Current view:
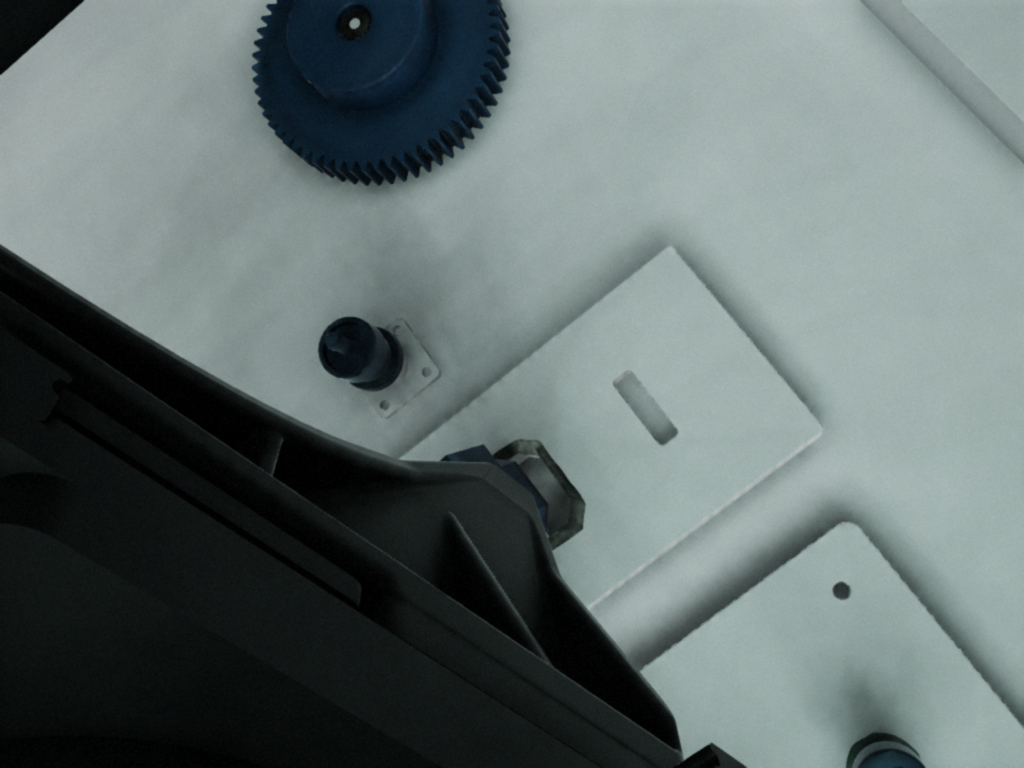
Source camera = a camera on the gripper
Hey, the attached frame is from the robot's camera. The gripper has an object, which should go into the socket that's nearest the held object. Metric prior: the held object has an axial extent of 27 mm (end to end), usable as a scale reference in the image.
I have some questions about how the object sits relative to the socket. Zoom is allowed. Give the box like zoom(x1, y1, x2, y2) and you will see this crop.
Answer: zoom(440, 430, 630, 620)
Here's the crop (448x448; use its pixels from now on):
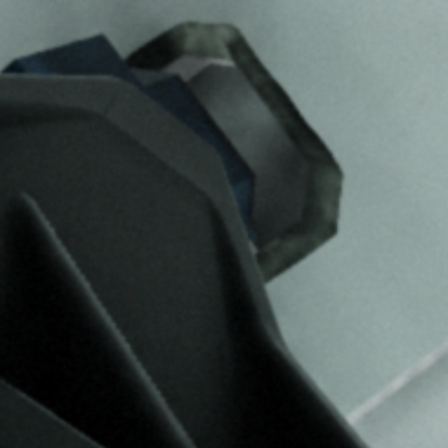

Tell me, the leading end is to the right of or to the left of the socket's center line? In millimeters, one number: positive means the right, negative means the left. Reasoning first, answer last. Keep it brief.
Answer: Leading end at (181, 154), socket at (226, 145)
Gap along the axis ≈ 4.4 mm
Pushed straight in, it lands at (193, 157)
Its miss has a component of 32.9 px to the left
Scale that way ≈ 10.94 px/mm
Offset = 32.9 / 10.94 = 3.0 mm
Final answer: -3.0

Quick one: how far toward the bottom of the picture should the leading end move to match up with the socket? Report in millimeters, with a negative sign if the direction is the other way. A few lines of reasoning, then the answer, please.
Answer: Leading end at (181, 154), socket at (226, 145)
Gap along the axis ≈ 4.4 mm
Pushed straight in, it lands at (193, 157)
Its miss has a component of 11.3 px toward the bottom of the picture
Scale that way ≈ 11.31 px/mm
Offset = 11.3 / 11.31 = 1.0 mm
Final answer: -1.0

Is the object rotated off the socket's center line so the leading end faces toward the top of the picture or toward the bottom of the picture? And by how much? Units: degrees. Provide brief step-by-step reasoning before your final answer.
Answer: Leading end at (181, 154)
10 mm back along its center line: (134, 175)
If it were straight, that would be at (150, 147)
The difference has a component of 27.0 px toward the bottom of the picture
At about 12.07 px/mm, that's 27.0 / 12.07 = 2.2 mm
Its rear end leans asin(2.2 / 10) = 13° that way, so its leading end points toward the top of the picture
Final answer: Up, 13°

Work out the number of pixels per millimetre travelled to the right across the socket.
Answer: 11.0

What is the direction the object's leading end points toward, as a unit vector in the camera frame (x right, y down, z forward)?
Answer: [0.40, -0.07, 0.91]

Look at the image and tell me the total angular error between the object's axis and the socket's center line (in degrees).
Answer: 16°
